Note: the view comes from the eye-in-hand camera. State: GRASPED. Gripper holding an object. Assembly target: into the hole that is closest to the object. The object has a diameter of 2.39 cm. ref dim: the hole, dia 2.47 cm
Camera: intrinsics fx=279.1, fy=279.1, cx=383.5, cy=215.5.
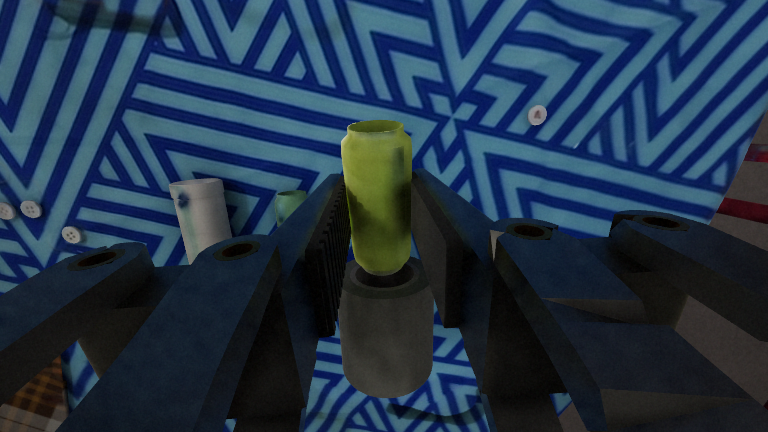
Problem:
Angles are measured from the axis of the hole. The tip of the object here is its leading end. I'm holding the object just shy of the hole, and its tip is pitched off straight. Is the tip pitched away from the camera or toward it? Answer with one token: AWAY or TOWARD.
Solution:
AWAY
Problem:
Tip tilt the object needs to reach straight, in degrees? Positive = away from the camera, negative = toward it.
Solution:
-15°
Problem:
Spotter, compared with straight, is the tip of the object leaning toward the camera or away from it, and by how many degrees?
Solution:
Away from the camera, 15°
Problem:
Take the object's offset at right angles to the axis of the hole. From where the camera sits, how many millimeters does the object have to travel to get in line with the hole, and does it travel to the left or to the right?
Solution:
0.7 mm, to the right
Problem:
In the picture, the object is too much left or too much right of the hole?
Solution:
Too much left
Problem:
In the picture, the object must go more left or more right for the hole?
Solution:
More right
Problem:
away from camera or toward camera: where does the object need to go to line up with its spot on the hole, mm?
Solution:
toward camera, 2.5 mm
